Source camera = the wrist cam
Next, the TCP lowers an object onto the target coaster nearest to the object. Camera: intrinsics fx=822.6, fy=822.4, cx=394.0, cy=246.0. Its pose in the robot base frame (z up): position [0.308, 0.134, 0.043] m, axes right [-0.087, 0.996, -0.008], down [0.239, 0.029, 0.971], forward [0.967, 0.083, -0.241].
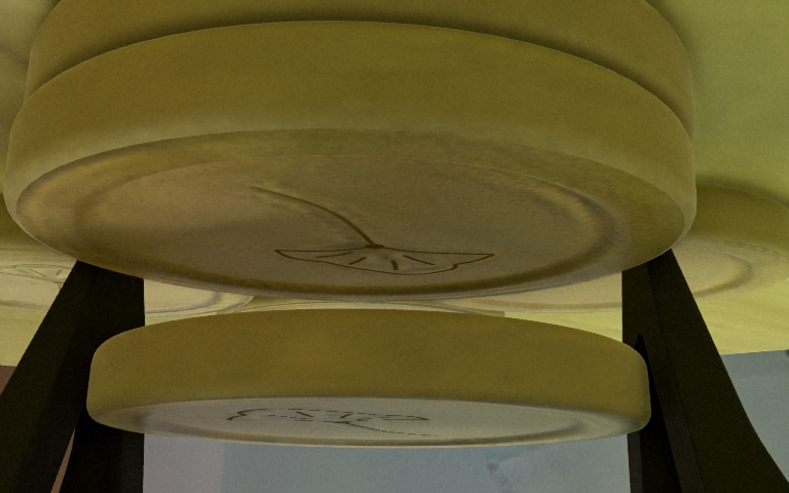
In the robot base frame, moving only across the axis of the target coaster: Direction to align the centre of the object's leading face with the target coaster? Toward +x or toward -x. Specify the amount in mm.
-x, 26.0 mm

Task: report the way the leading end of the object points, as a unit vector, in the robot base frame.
[0.07, 0.01, -1.00]

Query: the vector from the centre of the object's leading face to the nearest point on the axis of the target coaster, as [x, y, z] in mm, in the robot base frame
[-26.0, -3.7, 0.0]

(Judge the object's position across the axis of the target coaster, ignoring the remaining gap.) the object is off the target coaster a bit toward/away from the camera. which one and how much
away, 26.1 mm

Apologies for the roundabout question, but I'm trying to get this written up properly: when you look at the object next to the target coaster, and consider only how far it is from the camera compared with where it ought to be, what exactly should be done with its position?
Move it closer to the camera

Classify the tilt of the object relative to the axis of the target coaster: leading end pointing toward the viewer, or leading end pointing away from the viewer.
Away

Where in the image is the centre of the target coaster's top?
(356, 246)

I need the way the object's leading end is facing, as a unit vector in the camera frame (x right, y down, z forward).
[0.01, -0.95, 0.30]

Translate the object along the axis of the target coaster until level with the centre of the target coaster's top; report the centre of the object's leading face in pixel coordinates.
(373, 287)
